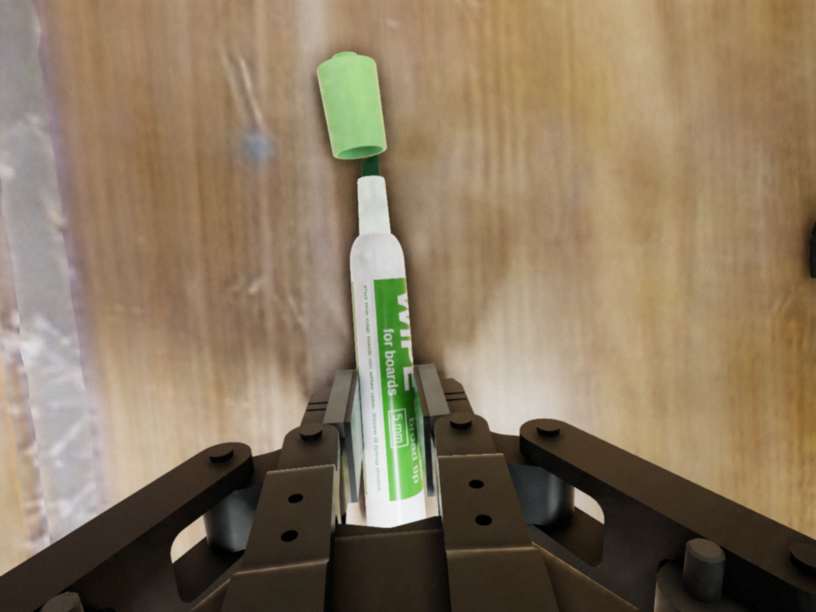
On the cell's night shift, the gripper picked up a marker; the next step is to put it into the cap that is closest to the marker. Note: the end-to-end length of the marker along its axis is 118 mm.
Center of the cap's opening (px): (360, 152)
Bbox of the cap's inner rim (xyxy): [337, 145, 383, 158]
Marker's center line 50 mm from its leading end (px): (384, 325)
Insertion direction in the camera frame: [-0.16, -0.98, -0.08]
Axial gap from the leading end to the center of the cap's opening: 0.9 mm
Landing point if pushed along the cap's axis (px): (371, 152)
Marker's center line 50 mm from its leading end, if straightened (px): (399, 322)
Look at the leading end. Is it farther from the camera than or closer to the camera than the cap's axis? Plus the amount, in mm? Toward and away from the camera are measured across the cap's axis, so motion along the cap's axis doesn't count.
Farther, 1.9 mm
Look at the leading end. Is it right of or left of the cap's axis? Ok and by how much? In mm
Right, 3.3 mm
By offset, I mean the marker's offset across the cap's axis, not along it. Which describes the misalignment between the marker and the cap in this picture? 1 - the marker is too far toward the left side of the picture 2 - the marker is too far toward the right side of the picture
2
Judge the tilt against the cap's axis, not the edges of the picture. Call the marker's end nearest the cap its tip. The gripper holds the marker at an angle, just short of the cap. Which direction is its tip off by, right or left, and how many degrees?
Right, 5 degrees
